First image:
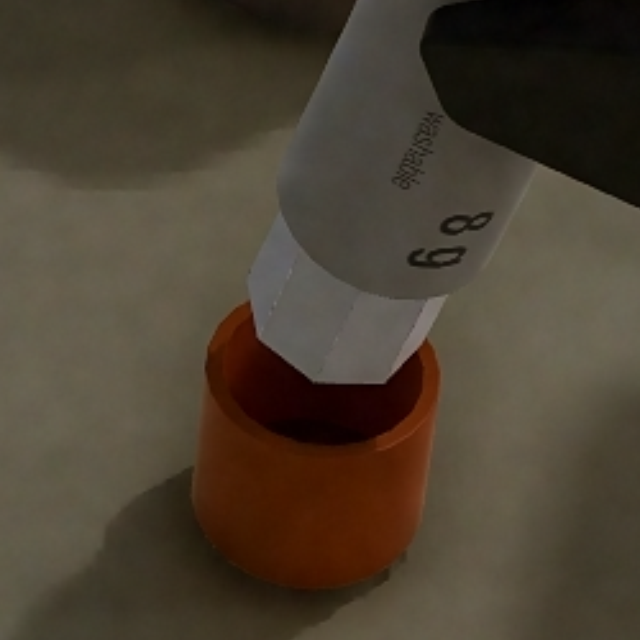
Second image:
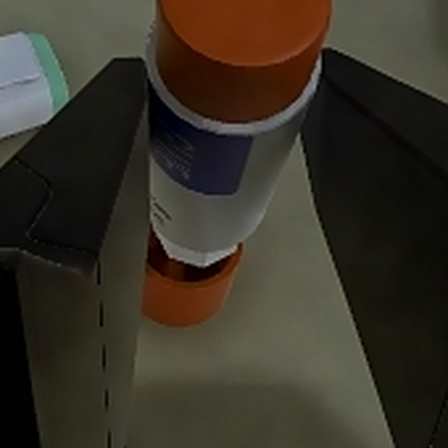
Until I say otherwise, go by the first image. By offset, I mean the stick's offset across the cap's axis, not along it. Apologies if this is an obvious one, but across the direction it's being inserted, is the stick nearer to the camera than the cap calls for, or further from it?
further
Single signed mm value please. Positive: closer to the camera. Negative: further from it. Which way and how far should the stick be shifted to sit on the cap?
1.5
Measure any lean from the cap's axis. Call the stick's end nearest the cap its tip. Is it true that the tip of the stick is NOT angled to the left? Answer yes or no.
no
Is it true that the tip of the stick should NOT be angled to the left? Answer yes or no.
yes
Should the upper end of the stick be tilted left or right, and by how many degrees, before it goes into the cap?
Left, 12 degrees
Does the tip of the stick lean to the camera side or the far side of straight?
It leans to the far side, by 6°.
